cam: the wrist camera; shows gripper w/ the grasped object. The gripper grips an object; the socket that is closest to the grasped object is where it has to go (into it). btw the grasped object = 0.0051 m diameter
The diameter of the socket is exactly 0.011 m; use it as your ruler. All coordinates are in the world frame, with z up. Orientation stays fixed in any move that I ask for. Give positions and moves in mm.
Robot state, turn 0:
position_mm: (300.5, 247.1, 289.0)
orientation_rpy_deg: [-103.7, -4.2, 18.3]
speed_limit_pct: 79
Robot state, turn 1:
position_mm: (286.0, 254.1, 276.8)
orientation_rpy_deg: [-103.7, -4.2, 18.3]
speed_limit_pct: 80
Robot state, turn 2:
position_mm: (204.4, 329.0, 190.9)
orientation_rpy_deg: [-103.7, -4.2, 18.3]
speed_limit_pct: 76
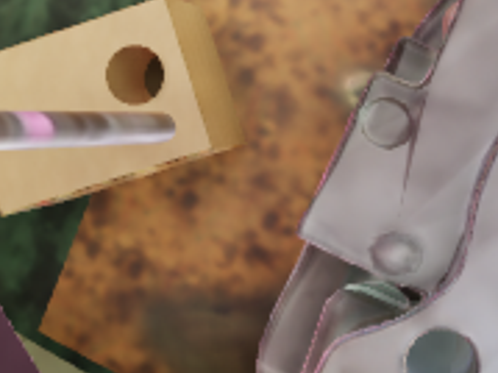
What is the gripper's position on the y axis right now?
329.0
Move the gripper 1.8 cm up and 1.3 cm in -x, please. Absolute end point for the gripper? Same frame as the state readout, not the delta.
(191.4, 329.0, 208.9)
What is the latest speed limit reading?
76%
